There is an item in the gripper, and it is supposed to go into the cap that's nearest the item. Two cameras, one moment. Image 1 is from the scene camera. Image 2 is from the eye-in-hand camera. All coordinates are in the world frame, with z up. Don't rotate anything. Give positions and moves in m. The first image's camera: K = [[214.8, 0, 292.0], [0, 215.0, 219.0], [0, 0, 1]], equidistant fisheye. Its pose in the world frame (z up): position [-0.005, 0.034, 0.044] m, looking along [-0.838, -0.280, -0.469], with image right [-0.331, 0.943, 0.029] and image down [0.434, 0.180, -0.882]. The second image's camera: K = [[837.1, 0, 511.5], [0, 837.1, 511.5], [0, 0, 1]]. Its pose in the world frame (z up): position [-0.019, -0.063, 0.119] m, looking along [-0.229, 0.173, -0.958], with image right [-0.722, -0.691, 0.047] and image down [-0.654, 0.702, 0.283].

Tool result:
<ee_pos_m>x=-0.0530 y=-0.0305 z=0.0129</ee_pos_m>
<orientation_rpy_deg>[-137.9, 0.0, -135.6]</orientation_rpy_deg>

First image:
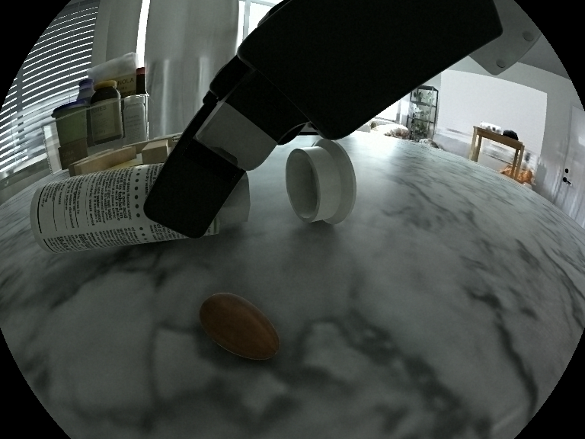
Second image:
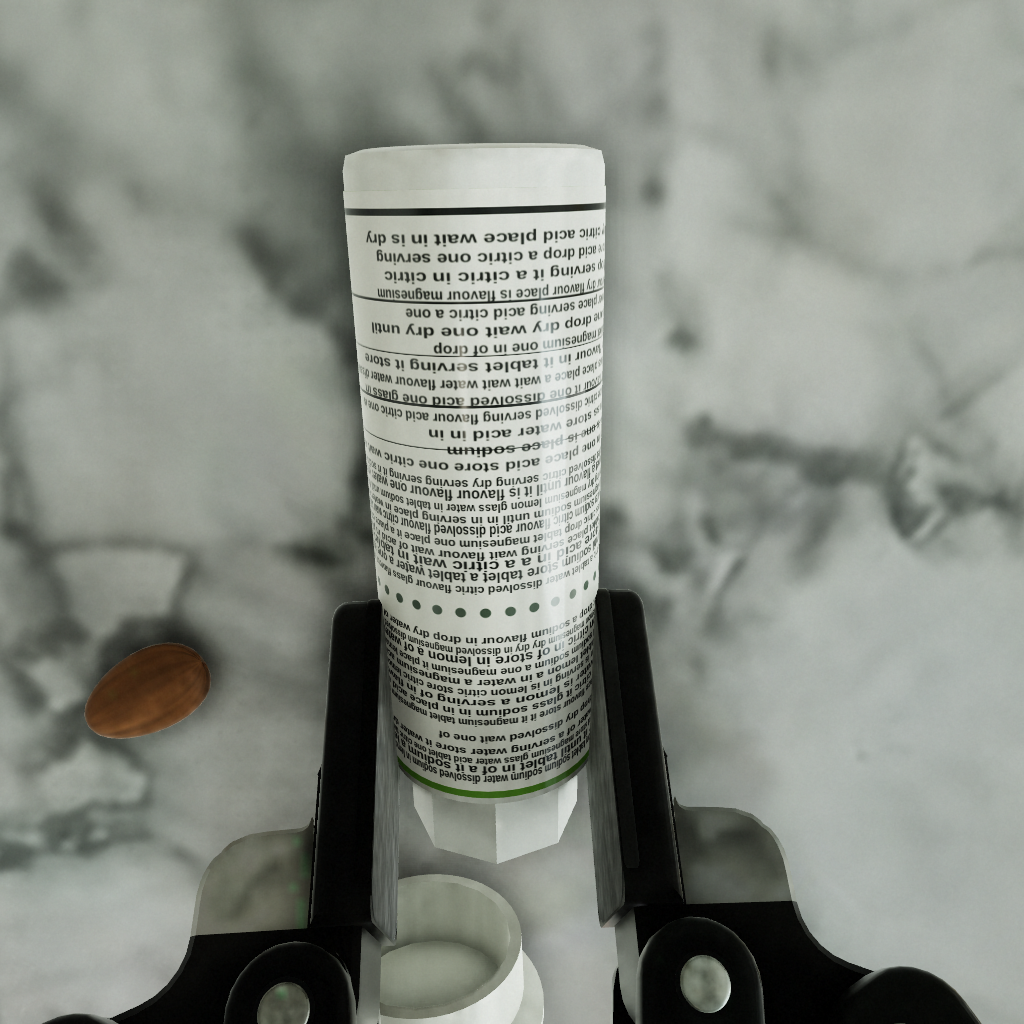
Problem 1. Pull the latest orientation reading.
[-137.9, 0.0, -135.6]
